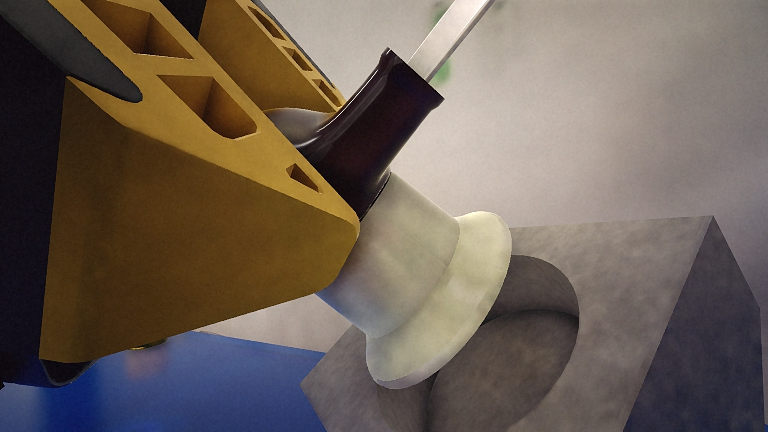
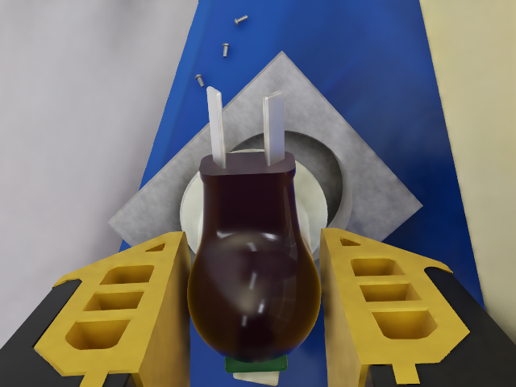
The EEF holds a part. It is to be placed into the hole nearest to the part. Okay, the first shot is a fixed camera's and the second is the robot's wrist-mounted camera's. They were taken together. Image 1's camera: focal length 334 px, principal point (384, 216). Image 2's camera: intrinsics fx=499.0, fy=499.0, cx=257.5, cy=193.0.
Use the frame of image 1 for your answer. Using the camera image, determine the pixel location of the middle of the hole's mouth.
(463, 331)

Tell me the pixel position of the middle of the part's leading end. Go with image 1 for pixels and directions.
(434, 293)

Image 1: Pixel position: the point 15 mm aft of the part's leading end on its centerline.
(388, 257)

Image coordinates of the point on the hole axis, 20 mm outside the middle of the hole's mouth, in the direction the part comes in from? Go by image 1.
(410, 268)

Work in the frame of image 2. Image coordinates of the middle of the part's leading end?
(253, 216)

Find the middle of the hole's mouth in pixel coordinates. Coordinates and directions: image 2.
(280, 202)

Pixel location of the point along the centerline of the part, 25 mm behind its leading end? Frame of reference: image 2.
(254, 257)

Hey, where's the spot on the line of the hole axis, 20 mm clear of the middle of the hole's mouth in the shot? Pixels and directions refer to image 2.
(283, 218)

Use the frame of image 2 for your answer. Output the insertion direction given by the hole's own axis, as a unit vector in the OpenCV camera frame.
[0.00, -0.24, 0.97]

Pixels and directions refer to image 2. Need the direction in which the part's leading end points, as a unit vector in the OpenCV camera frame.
[-0.01, -0.44, 0.90]

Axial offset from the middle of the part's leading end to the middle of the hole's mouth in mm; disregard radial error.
6.4 mm

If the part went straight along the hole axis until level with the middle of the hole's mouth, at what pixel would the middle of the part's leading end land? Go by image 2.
(254, 210)

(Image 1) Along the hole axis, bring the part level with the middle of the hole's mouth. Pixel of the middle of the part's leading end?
(449, 311)

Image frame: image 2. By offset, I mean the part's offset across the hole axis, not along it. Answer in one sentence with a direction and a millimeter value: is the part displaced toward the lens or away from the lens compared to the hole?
It is displaced 2.5 mm away from the lens.

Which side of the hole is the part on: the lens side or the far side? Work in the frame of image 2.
the far side

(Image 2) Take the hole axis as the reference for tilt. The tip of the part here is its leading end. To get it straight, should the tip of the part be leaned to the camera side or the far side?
Lean it 13° to the far side.

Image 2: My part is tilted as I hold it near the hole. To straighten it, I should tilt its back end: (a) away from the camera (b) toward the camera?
b
